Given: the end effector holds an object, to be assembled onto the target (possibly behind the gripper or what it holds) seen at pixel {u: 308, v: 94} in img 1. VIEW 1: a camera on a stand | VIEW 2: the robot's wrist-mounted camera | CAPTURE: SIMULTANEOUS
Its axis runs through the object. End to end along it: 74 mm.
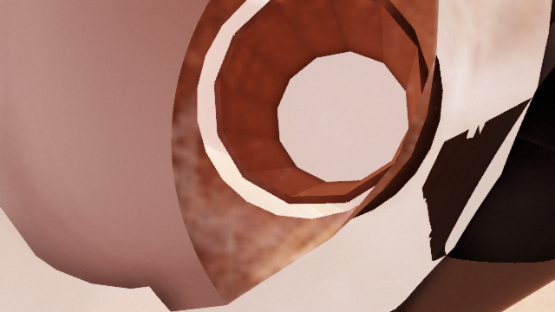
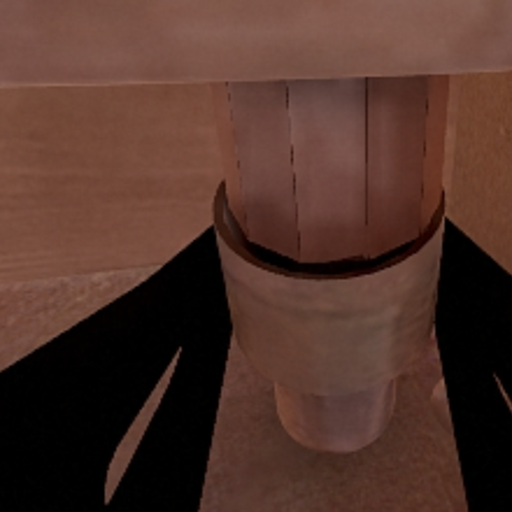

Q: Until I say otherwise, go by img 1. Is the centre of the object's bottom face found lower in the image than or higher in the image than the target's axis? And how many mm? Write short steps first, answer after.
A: Leading end at x=296, y=99, target at x=308, y=94
Gap along the axis ≈ 2.0 mm
Pushed straight on, it lands at x=299, y=101
Its miss has a component of 6.3 px toward the bottom of the picture
Scale that way ≈ 5.59 px/mm
Offset = 6.3 / 5.59 = 1.1 mm
Answer: Lower, 1.1 mm
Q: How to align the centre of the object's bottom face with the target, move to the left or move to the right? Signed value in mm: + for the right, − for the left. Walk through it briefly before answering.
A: Leading end at x=296, y=99, target at x=308, y=94
Gap along the axis ≈ 2.0 mm
Pushed straight on, it lands at x=299, y=101
Its miss has a component of 9.2 px to the left
Scale that way ≈ 5.42 px/mm
Offset = 9.2 / 5.42 = 1.7 mm
Answer: 1.7
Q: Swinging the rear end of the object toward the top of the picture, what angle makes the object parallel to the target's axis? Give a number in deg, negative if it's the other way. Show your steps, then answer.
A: Leading end at x=296, y=99
20 mm back along its center line: x=237, y=73
If it were straight, that would be at x=242, y=67
The difference has a component of 5.7 px toward the bottom of the picture
At about 9.06 px/mm, that's 5.7 / 9.06 = 0.6 mm
Its rear end leans asin(0.6 / 20) = 2° that way, so its leading end points toward the top of the picture
Answer: 2
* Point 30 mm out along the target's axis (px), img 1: x=216, y=25
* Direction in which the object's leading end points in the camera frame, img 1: [0.38, -0.04, 0.92]
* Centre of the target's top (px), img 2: x=334, y=187
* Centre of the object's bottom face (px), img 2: x=329, y=190
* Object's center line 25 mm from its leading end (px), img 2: x=331, y=279
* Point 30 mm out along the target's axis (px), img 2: x=338, y=299
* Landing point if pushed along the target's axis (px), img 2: x=328, y=182
